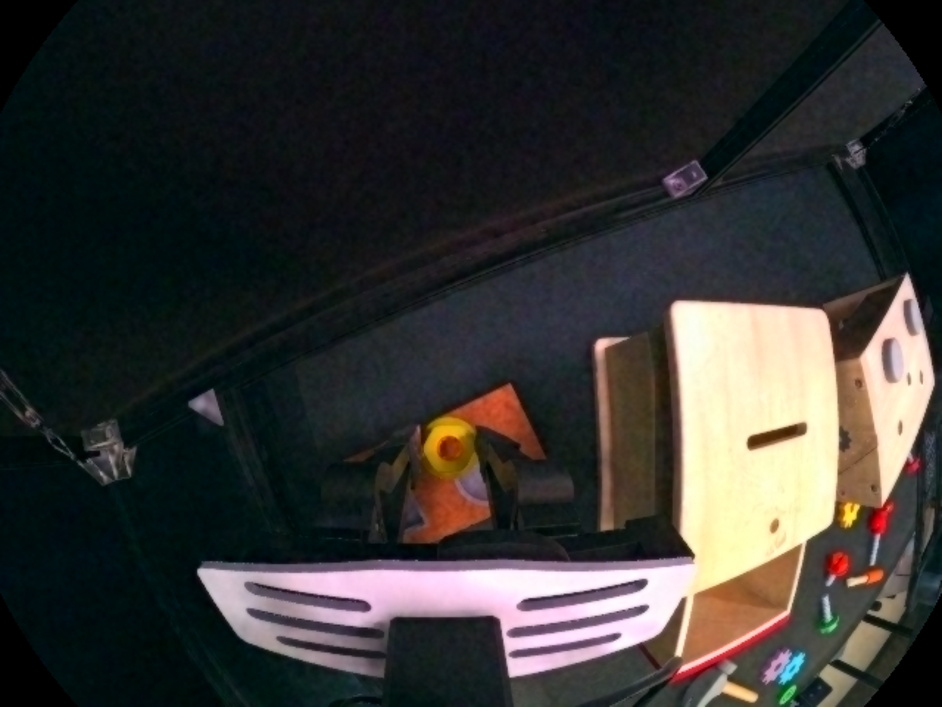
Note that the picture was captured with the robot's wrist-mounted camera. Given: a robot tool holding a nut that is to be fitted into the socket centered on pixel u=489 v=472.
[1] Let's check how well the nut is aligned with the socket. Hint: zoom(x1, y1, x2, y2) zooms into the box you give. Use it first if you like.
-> zoom(310, 360, 540, 590)
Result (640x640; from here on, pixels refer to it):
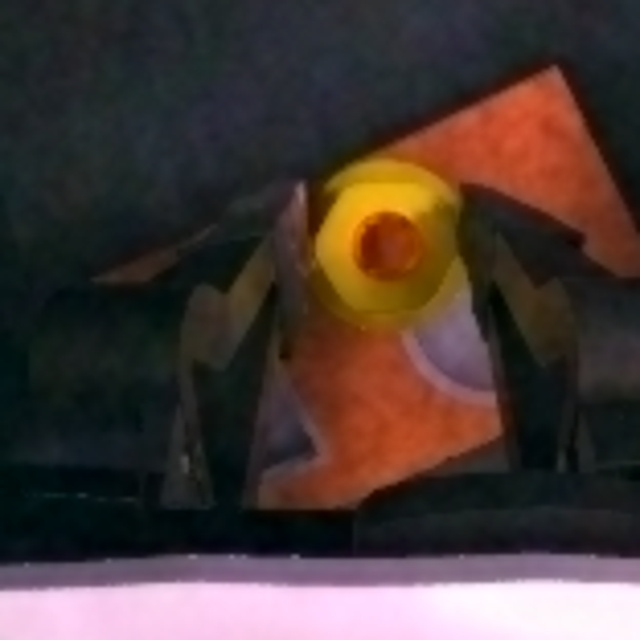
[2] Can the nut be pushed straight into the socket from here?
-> No. Tilt the nut's tail end 6° down in the image, pivoting on its leading end. Shift the nut 25.3 mm right and 18.3 mm down in the image. Then slide it straight in.
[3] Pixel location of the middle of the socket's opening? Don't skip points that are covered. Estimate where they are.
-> (498, 312)
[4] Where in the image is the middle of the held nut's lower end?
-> (386, 245)
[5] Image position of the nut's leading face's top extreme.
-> (386, 160)
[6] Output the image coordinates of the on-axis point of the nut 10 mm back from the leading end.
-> (386, 246)
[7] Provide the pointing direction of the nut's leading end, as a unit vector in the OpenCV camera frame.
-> [-0.06, 0.25, 0.97]
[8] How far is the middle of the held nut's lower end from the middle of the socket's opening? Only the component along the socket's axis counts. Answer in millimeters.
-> Hard to tell when looking along the axis: probably 12 to 36 mm. A side view would settle it.
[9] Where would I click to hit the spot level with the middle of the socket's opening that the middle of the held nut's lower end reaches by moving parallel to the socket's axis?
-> (385, 234)
